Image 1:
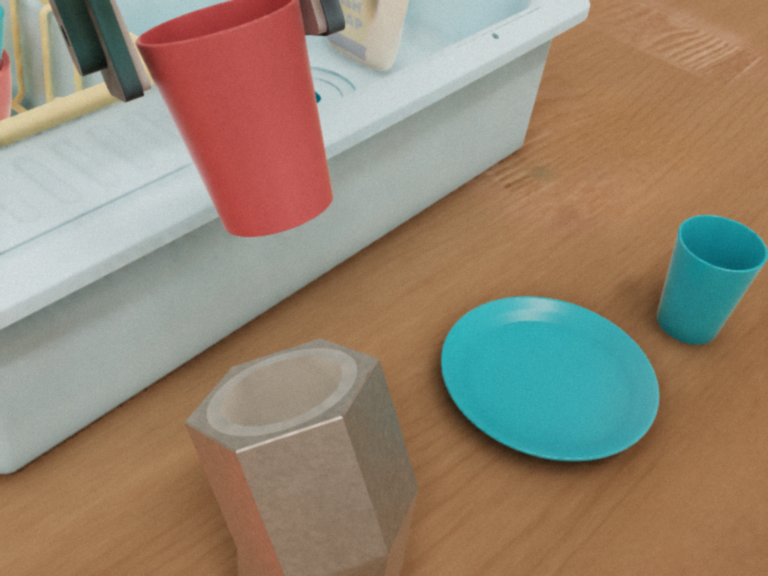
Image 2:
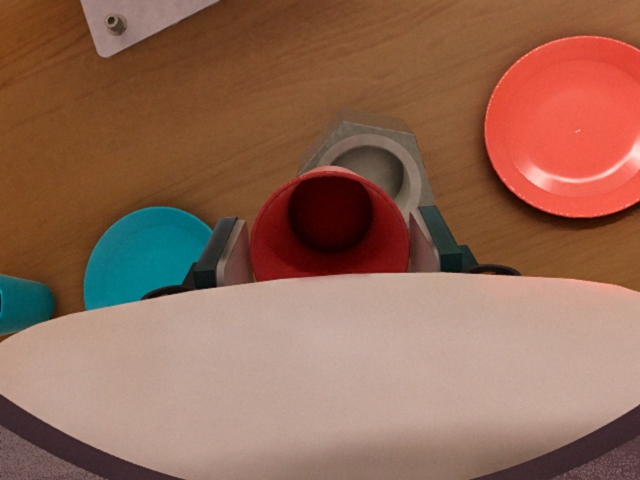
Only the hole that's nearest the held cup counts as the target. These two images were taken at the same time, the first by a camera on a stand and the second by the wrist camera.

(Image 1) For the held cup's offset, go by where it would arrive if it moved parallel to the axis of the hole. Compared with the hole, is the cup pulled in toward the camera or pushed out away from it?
Pulled in

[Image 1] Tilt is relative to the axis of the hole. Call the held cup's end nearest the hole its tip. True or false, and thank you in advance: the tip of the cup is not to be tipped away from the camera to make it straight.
True

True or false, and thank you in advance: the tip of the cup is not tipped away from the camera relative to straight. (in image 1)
False

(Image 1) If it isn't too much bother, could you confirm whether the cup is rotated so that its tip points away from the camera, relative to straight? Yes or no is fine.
Yes

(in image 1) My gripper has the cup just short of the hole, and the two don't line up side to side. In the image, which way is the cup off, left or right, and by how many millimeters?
Right, 15.9 mm

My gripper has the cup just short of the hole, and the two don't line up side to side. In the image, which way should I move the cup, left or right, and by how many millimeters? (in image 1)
Left, 15.9 mm

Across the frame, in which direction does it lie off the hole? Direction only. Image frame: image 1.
right
